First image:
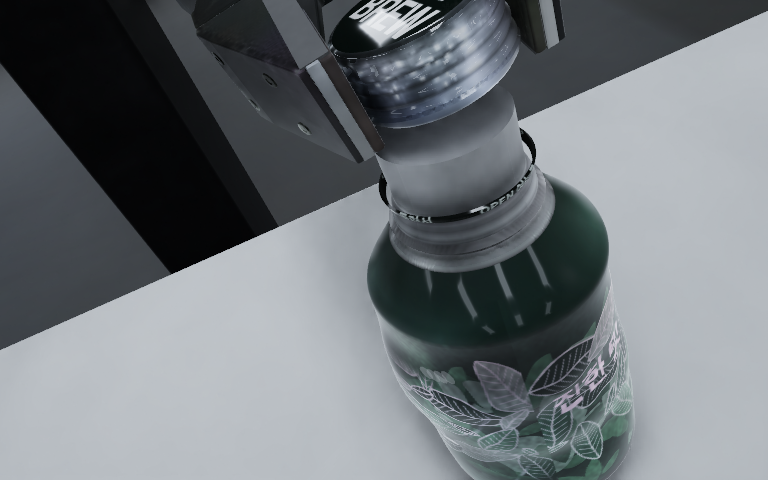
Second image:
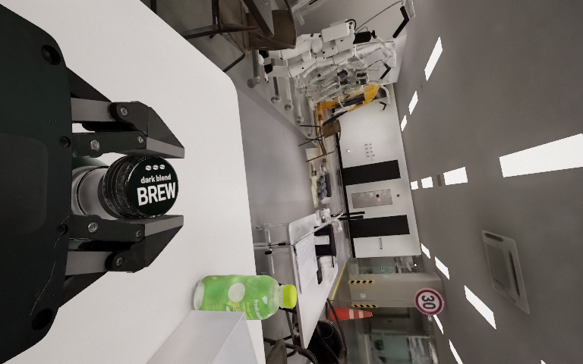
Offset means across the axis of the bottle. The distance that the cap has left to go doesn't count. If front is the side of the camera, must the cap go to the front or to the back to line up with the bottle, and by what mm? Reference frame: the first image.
To the front, 2.7 mm.

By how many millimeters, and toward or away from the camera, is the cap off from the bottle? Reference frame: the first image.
2.7 mm away from the camera.

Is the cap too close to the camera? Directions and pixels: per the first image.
No.

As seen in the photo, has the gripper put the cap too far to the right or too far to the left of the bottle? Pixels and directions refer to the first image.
It has put it too far to the right.

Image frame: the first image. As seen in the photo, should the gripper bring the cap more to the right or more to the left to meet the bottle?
It should bring it more to the left.

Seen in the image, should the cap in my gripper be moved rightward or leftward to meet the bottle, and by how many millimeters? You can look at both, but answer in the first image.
Leftward, 2.3 mm

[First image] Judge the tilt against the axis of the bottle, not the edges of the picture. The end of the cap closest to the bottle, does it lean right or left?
It leans right.
